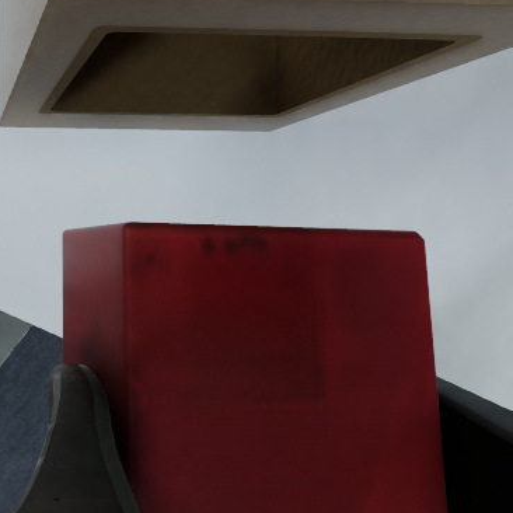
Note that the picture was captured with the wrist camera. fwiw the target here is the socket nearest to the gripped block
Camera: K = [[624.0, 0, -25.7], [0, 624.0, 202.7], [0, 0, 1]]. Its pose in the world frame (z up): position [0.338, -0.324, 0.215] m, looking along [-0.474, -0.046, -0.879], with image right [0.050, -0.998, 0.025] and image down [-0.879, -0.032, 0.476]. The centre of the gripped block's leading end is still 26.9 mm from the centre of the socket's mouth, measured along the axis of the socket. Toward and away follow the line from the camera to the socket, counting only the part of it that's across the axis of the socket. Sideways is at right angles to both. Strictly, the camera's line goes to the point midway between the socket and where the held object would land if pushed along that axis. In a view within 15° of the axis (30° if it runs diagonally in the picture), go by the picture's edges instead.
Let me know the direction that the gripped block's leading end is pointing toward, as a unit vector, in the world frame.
[0.85, 0.03, -0.53]
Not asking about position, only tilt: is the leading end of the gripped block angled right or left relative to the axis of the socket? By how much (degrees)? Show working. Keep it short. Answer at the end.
Leading end at [212, 226]
50 mm back along its center line: [218, 493]
If it were straight, that would be at [216, 493]
The difference has a component of 1.8 px right
At about 5.78 px/mm, that's 1.8 / 5.78 = 0.3 mm
Its rear end leans asin(0.3 / 50) = 0° that way
=> 0°
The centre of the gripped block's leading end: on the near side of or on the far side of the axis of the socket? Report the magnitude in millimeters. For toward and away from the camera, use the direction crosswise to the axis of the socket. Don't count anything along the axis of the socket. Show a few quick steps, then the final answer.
Leading end at [212, 226], socket at [211, 83]
Gap along the axis ≈ 26.9 mm
Pushed straight in, it lands at [210, 89]
Its miss has a component of 5.8 px to the far side
Scale that way ≈ 1.24 px/mm
Offset = 5.8 / 1.24 = 4.7 mm
=> 4.7 mm to the far side
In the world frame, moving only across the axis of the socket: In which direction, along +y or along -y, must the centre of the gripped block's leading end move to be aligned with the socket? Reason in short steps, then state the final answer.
Move right ≈ 0.0 mm, along [0.23, -0.92, 0.33]
Move to the far side ≈ -4.7 mm, along [-0.48, -0.40, -0.78]
y: 0.0 × -0.92 + -4.7 × -0.4 = 1.9 mm
=> +y
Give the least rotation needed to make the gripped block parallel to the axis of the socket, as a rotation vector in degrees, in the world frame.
[0, 0, 0]
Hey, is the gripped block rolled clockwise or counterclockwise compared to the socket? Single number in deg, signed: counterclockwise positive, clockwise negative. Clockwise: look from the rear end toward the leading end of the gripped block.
-1
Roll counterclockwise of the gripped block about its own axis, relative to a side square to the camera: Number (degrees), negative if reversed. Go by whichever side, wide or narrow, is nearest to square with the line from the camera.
-24
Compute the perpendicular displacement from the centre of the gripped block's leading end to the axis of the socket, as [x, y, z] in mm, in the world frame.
[2.3, 1.8, 3.7]
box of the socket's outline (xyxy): [48, 31, 465, 115]
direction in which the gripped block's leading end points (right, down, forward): [0.00, -1.00, 0.07]
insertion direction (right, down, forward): [0.01, -1.00, 0.06]
